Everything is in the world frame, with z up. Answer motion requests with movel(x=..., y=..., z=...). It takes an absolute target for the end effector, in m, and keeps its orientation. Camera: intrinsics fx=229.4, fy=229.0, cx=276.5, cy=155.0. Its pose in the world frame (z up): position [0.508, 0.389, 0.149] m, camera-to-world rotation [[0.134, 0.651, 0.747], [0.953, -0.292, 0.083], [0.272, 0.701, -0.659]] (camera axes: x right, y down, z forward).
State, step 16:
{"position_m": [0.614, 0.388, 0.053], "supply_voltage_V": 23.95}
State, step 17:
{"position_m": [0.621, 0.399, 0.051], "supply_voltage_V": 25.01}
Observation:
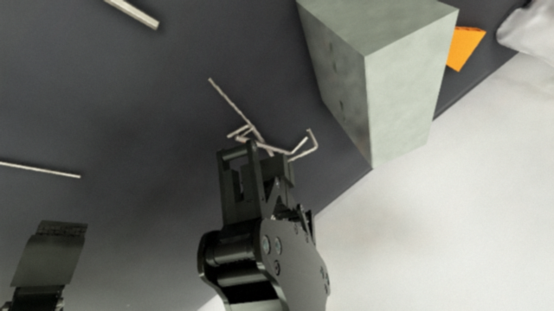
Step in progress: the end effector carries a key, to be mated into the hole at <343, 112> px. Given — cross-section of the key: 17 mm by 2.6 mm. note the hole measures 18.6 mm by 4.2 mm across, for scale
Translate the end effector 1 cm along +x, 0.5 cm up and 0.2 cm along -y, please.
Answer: movel(x=0.631, y=0.397, z=0.056)

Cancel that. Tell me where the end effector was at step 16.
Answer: [0.614, 0.388, 0.053]
